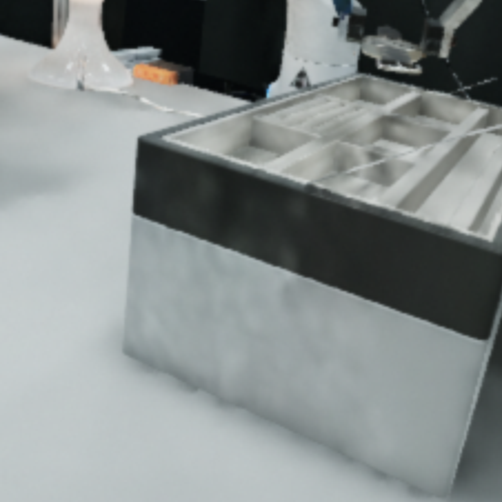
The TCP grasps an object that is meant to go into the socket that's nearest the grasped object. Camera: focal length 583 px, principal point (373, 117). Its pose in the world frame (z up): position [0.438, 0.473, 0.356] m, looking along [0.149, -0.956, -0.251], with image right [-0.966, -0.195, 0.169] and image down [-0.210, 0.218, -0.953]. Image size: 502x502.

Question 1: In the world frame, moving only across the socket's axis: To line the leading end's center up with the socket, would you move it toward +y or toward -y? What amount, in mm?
Can't tell exactly from this view: somewhere between 3.0 mm +y and 22.0 mm +y. I'd look again from closer, or from another side.
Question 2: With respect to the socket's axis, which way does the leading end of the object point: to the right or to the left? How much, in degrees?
right, 1°
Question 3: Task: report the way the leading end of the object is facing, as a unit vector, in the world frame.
[-0.01, -0.03, -1.00]
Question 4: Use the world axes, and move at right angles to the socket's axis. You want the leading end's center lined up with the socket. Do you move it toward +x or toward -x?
-x
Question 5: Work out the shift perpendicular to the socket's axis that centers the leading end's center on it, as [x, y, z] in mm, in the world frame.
[-15.3, 6.3, 0.0]
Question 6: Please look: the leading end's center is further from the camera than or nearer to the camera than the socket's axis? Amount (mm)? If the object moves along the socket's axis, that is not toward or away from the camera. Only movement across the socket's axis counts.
Can't tell exactly from this view: probably between 4.0 mm further and 24.0 mm further. A closer look or another angle would help.
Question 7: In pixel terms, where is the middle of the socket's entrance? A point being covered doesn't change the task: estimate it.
(401, 133)
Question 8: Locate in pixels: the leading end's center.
(390, 56)
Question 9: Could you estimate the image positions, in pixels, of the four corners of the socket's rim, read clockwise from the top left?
(342, 136), (385, 113), (452, 130), (422, 158)
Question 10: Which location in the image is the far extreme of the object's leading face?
(391, 51)
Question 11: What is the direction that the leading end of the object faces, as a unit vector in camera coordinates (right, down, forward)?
[-0.16, 0.95, 0.27]
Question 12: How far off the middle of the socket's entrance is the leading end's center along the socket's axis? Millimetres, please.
41.1 mm
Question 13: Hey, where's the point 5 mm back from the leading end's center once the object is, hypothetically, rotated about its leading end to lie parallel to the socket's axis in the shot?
(391, 47)
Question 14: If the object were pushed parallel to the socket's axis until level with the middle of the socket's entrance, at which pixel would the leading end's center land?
(377, 124)
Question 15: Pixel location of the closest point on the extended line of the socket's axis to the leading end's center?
(415, 62)
